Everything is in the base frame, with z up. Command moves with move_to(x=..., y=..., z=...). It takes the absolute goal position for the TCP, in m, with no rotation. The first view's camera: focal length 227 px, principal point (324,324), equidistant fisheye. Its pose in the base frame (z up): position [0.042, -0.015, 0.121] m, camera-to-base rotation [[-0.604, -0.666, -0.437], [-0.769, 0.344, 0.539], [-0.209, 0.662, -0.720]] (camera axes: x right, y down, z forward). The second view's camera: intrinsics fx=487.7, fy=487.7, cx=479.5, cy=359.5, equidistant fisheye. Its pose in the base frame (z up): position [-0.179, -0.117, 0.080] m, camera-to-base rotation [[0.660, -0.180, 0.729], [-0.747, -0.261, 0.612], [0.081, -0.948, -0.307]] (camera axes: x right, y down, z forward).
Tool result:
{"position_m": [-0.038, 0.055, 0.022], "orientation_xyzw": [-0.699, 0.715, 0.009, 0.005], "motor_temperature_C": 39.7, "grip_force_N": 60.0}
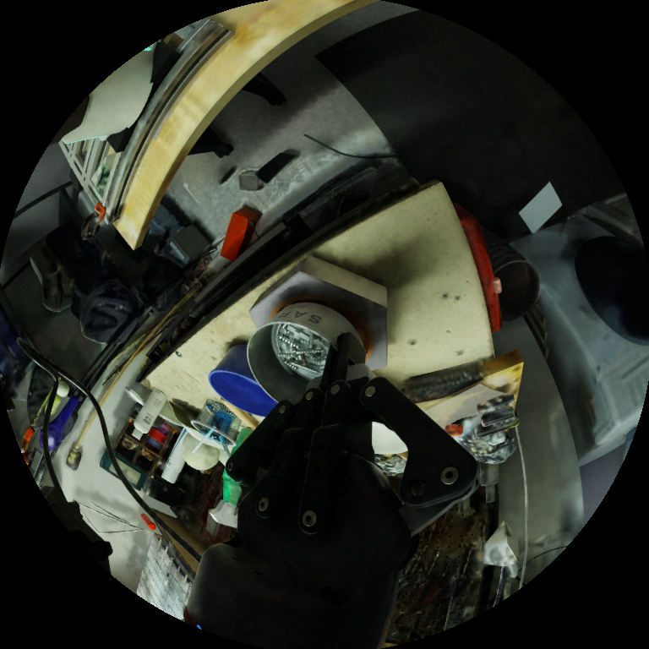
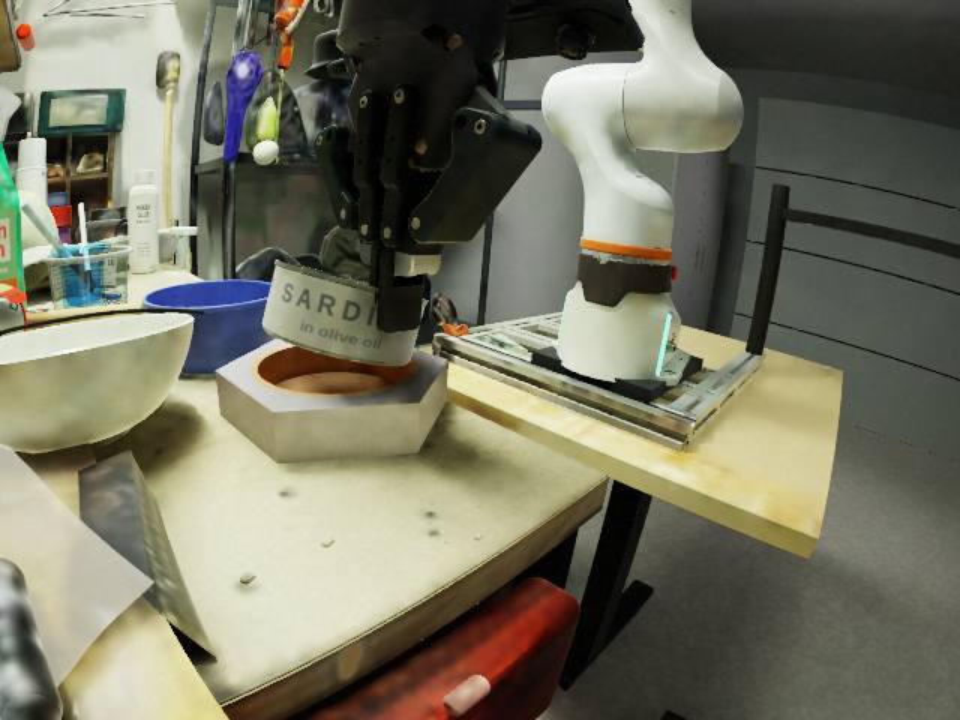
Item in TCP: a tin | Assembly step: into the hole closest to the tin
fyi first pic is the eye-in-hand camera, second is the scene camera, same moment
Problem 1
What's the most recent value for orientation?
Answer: [-0.699, 0.715, 0.009, 0.005]

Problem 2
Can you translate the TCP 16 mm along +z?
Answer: move_to(x=-0.038, y=0.055, z=0.038)
